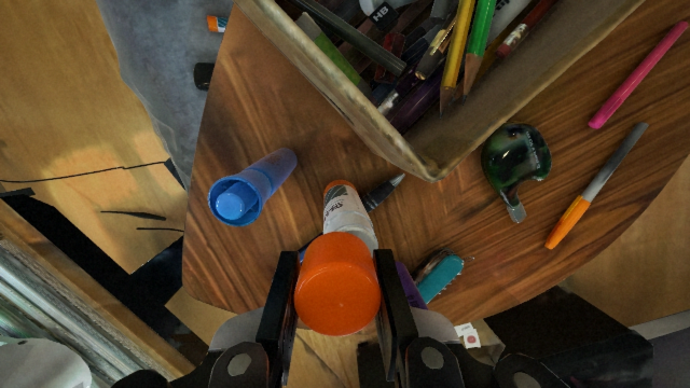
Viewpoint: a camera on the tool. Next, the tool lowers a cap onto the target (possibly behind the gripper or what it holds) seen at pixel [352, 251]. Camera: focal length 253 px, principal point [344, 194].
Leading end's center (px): [337, 262]
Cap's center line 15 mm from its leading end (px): [338, 283]
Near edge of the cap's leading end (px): [332, 230]
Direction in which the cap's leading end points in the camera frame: [-0.05, -0.23, 0.97]
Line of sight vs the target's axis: 28.5 degrees
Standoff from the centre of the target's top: 11.7 mm
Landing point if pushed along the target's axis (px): [336, 249]
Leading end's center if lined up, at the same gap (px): [355, 265]

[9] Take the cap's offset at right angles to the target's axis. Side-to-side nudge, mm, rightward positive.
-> 6.9 mm

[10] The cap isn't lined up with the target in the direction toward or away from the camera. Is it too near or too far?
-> Too near
